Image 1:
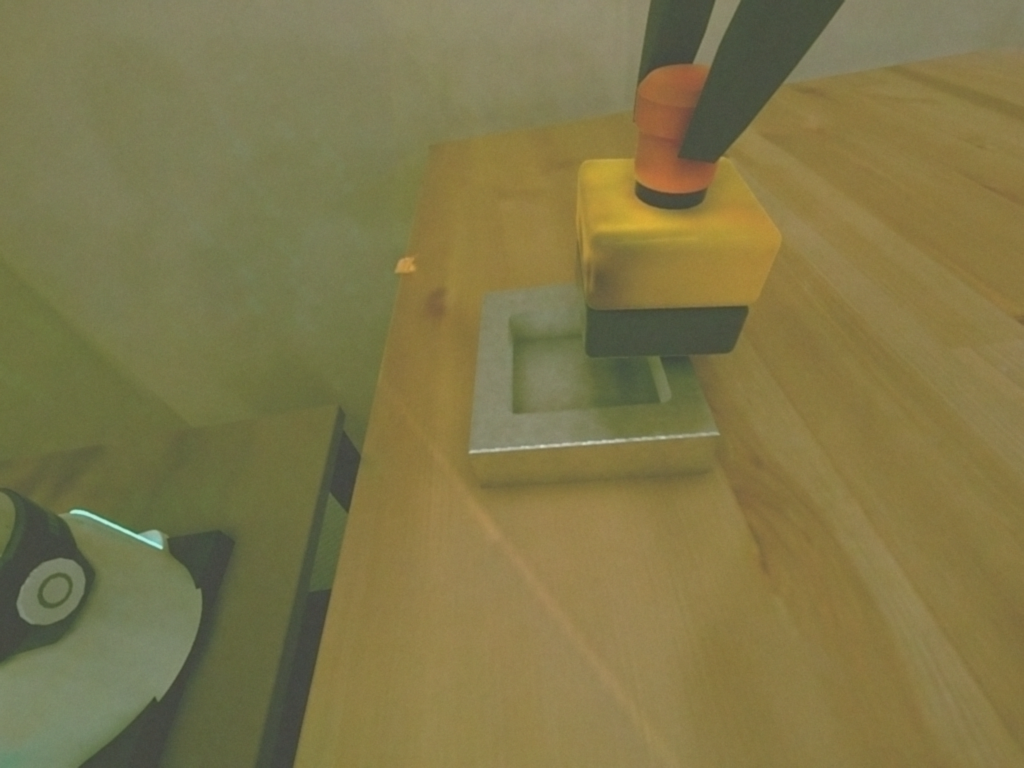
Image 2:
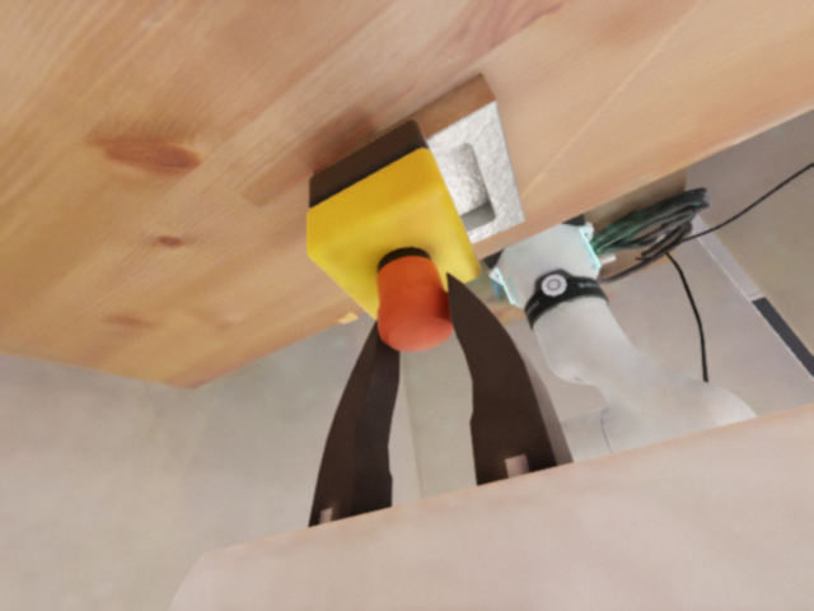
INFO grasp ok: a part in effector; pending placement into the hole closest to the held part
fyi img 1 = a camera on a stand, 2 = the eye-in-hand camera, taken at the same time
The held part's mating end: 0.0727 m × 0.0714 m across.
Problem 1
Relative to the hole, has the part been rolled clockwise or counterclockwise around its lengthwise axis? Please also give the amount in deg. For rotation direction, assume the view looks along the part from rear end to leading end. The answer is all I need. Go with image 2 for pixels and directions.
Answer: Clockwise, 1°
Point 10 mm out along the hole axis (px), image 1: (579, 337)

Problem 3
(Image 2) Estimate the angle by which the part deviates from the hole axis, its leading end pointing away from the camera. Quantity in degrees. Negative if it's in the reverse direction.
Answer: +4

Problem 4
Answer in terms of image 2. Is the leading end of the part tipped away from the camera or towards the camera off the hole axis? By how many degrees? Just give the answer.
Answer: Away, 4°
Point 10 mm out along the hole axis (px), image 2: (436, 219)
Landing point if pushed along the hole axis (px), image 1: (645, 321)
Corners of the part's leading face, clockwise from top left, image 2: (306, 177), (414, 114), (455, 206), (367, 247)
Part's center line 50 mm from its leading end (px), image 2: (397, 248)
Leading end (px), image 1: (646, 312)
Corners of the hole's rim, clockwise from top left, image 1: (508, 314), (640, 300), (674, 401), (506, 415)
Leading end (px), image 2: (387, 192)
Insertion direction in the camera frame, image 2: [-0.16, -0.84, 0.51]

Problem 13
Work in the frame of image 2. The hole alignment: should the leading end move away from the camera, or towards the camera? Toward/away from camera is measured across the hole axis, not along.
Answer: Away

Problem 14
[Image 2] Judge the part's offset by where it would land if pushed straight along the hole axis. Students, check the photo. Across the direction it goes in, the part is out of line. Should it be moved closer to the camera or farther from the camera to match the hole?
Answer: Farther
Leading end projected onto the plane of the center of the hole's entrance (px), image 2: (385, 186)
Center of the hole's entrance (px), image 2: (434, 209)
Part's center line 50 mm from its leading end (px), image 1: (662, 225)

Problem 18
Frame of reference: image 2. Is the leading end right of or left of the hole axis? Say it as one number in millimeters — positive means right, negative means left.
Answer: -28.4
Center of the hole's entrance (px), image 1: (580, 352)

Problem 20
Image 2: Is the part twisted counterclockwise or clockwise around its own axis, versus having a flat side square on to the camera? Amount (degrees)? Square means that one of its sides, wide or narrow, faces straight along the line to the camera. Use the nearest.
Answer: Counterclockwise, 19°

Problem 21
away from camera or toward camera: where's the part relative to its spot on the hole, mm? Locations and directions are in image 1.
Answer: away from camera, 25.5 mm

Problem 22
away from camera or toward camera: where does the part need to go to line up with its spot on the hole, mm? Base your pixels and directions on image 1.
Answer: toward camera, 25.5 mm
